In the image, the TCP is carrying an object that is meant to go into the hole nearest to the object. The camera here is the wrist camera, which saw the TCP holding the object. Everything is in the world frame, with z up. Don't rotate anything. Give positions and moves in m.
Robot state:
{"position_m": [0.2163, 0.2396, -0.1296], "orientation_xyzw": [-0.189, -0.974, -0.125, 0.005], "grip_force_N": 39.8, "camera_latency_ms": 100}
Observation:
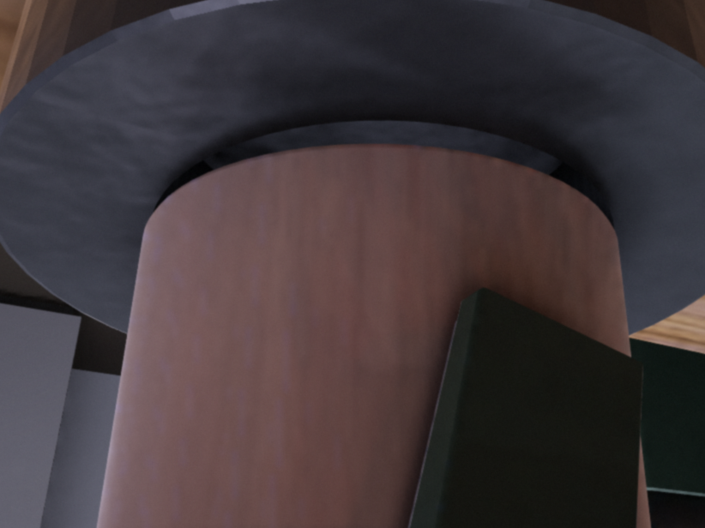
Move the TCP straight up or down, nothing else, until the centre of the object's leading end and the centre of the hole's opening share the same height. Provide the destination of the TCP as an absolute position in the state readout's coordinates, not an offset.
[0.2163, 0.2396, -0.1345]

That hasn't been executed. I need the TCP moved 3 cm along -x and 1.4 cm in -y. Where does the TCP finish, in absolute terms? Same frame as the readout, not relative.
[0.1863, 0.2256, -0.1296]
